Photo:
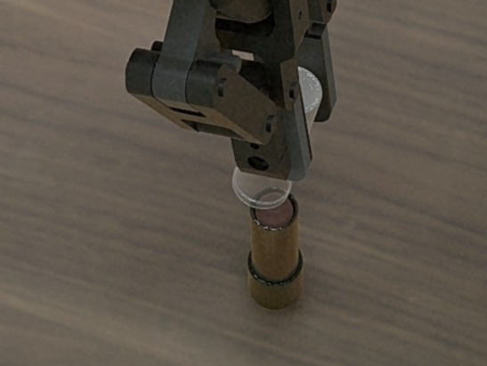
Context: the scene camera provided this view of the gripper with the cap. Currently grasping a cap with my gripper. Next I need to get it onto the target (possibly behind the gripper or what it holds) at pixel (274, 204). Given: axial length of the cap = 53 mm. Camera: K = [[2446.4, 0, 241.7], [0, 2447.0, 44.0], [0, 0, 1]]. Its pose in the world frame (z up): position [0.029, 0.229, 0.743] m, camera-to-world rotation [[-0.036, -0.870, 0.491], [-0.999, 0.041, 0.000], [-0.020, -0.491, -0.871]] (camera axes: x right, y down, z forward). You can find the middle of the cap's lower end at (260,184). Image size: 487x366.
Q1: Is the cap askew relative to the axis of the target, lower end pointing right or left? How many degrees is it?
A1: 11° left
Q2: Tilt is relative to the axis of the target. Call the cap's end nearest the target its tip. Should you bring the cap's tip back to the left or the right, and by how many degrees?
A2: The right, 11°
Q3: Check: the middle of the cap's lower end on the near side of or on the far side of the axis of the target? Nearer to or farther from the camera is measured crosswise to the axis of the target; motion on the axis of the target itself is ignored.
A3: far side
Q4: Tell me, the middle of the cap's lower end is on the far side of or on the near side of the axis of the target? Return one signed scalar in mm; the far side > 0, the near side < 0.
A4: 5.7
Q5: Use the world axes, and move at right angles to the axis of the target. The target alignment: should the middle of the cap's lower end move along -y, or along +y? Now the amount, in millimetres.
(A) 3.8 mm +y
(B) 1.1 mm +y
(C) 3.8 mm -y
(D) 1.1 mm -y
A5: C
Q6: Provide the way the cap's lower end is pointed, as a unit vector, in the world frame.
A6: [-0.10, 0.20, -0.97]
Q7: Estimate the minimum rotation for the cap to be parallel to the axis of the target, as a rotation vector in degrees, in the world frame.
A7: [-12, -6, 0]
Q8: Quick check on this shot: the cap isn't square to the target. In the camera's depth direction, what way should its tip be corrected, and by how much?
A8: Away from the camera, 6°
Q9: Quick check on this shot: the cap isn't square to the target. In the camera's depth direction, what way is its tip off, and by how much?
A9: Toward the camera, 6°
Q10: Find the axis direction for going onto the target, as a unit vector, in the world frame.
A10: [0.00, 0.00, -1.00]
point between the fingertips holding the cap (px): (284,122)
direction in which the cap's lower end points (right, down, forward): [-0.18, 0.58, 0.80]
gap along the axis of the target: 2.4 mm
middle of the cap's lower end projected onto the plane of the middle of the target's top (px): (261,187)
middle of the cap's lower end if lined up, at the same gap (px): (273,200)
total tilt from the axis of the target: 13°
